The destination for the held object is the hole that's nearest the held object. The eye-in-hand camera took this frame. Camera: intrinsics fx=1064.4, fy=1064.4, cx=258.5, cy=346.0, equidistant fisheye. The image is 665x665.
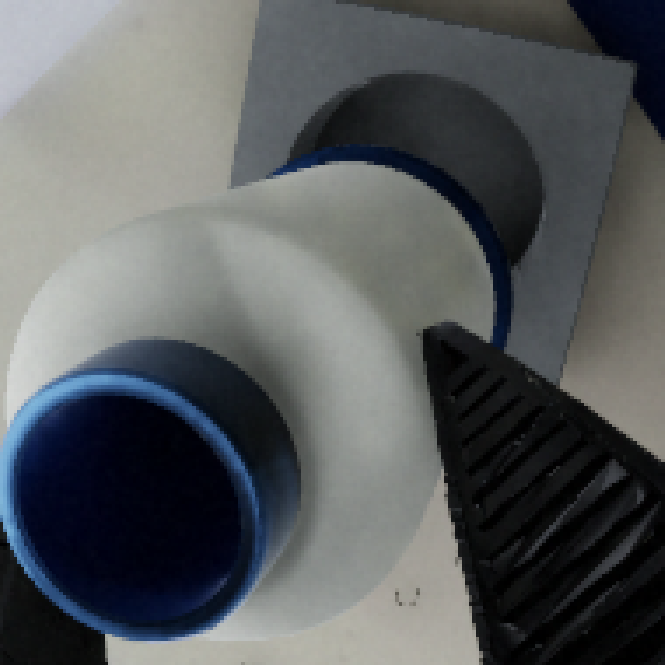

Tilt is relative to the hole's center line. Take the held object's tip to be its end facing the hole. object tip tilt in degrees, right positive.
2
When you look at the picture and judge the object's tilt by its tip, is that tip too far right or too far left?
The tip is too far right.
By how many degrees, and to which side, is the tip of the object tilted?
2° to the right
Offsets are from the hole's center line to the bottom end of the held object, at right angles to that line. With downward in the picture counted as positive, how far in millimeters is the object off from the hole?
+12 mm
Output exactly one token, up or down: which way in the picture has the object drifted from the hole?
down
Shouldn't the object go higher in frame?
Yes
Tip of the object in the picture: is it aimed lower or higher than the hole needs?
lower
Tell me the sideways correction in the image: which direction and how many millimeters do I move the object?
Right, 5 mm
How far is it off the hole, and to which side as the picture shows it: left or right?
5 mm to the left
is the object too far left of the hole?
yes
